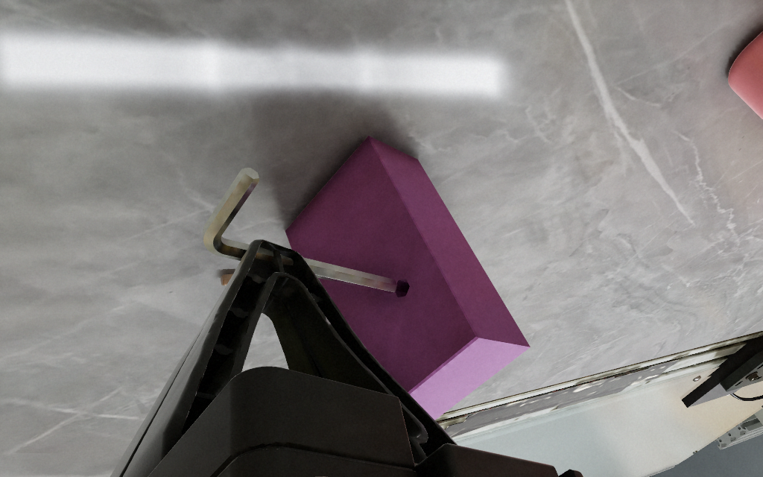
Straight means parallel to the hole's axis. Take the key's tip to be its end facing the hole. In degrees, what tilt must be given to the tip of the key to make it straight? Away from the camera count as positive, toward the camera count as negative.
+5°

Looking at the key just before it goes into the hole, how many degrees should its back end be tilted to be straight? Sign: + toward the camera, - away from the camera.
+5°

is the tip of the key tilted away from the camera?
no
